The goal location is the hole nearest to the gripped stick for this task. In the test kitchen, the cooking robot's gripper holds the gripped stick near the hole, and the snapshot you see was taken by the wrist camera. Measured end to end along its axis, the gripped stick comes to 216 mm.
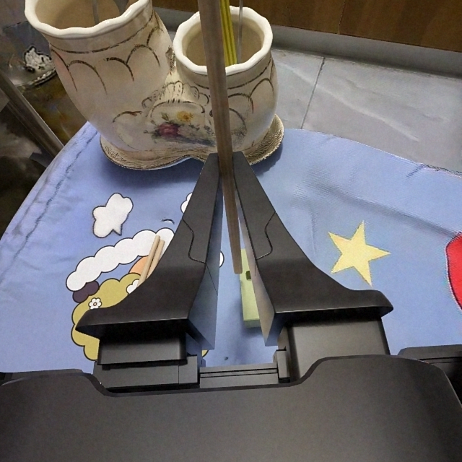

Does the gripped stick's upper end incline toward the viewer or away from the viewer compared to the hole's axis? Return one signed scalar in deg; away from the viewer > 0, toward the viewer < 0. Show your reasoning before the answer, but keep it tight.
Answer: If it were straight, the gripped stick would be seen about 18° from end-on
It's seen about 21° from end-on
Its upper end leans 21 - 18 = 3° away from the viewer, so its lower end points toward the viewer
Answer: 3

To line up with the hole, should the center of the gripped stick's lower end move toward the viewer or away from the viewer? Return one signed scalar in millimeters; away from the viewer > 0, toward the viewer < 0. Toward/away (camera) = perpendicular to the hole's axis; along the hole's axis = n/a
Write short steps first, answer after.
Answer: Lower end at [238, 270], hole at [251, 275]
Gap along the axis ≈ 21.1 mm
Pushed straight in, it lands at [239, 278]
Its miss has a component of 1.6 px toward the viewer
Scale that way ≈ 1.22 px/mm
Offset = 1.6 / 1.22 = 1.3 mm
Answer: 1.3

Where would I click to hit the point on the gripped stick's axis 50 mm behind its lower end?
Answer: [234, 240]

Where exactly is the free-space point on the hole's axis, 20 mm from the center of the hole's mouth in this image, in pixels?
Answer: [250, 267]

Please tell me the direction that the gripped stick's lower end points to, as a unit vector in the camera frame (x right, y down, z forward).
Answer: [0.06, 0.46, 0.89]
